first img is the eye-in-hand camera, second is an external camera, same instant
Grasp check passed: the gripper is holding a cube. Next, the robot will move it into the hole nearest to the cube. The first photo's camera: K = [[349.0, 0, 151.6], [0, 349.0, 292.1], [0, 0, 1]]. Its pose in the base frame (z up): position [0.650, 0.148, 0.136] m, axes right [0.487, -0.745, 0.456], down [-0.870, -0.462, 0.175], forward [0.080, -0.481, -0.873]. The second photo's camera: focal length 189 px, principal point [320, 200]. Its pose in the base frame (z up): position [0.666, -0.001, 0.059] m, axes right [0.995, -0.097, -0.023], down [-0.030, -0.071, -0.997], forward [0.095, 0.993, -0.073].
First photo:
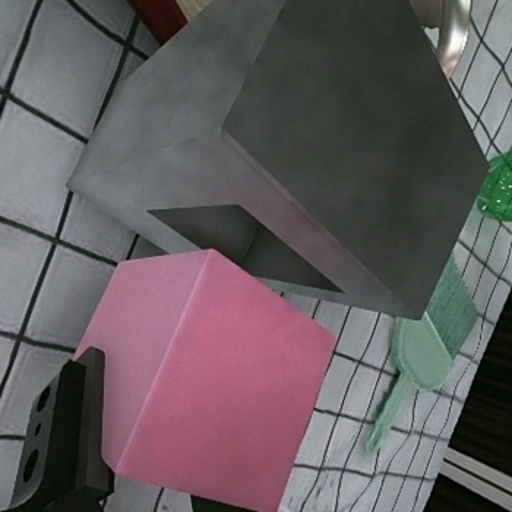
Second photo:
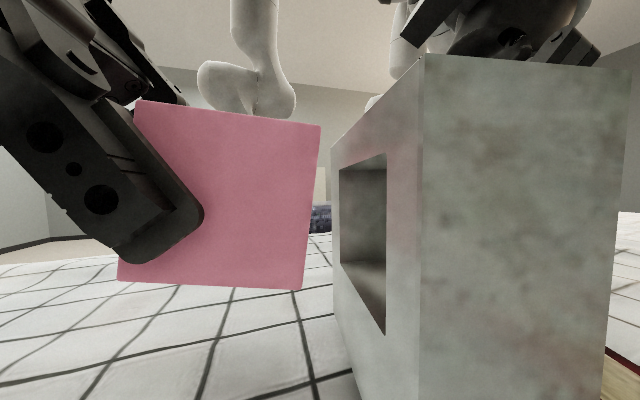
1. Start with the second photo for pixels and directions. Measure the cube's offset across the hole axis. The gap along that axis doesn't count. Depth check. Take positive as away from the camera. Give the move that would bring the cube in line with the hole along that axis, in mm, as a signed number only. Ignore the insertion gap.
-4.6

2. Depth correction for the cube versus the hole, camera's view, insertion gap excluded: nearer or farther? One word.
nearer

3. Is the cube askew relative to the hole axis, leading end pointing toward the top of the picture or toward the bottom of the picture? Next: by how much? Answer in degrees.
8.9° down

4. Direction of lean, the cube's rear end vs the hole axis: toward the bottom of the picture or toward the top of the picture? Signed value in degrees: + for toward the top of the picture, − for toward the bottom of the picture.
8.9

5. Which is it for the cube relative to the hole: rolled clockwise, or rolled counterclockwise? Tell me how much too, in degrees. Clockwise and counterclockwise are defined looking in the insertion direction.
2.4° counterclockwise

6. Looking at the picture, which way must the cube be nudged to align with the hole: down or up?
Down

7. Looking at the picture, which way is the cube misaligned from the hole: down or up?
Up

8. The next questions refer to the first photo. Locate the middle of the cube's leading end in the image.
[218, 294]

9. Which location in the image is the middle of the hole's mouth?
[237, 248]

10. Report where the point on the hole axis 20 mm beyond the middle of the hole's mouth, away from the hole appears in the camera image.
[211, 300]

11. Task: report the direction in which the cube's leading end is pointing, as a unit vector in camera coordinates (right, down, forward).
[0.40, -0.89, 0.20]

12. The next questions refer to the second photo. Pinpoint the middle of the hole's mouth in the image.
[355, 227]

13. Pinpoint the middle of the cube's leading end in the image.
[307, 204]

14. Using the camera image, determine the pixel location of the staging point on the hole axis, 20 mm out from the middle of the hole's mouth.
[306, 230]

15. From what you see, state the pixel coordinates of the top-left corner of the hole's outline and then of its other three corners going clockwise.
[338, 169], [386, 151], [386, 338], [340, 263]

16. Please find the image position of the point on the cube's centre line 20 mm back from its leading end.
[260, 198]

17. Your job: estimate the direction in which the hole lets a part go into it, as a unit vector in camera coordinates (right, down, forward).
[0.99, -0.03, 0.14]

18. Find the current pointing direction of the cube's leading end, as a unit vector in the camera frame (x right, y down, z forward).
[0.99, 0.12, 0.12]

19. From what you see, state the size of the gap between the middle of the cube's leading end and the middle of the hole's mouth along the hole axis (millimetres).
18.8

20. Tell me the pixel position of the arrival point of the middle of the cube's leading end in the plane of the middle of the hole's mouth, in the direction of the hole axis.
[350, 203]

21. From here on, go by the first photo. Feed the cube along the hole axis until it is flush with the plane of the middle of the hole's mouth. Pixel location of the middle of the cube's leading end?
[245, 241]

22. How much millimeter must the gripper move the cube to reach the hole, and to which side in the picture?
1.2 mm to the left

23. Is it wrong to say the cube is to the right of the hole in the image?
No
